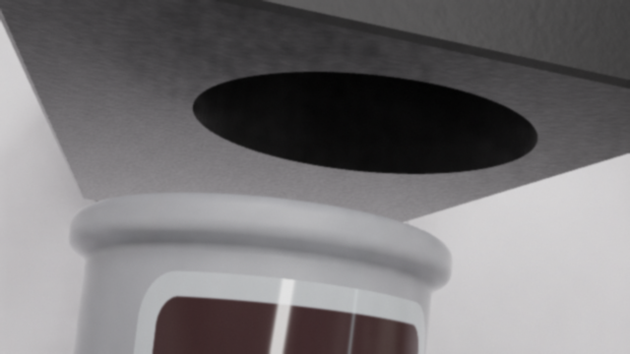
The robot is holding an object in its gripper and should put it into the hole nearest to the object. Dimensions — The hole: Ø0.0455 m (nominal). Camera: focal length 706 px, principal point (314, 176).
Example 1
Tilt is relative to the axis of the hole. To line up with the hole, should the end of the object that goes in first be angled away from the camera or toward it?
toward

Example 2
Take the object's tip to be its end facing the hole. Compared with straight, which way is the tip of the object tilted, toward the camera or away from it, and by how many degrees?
Away from the camera, 4°

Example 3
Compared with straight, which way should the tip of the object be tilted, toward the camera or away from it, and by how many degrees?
Toward the camera, 4°

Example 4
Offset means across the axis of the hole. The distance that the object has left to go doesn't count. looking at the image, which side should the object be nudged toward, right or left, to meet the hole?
right

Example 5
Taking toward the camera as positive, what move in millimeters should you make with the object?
-6.5 mm

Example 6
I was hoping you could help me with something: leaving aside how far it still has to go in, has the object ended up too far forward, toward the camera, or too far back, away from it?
forward

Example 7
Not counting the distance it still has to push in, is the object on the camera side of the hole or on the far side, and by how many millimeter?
On the camera side, 6.5 mm.
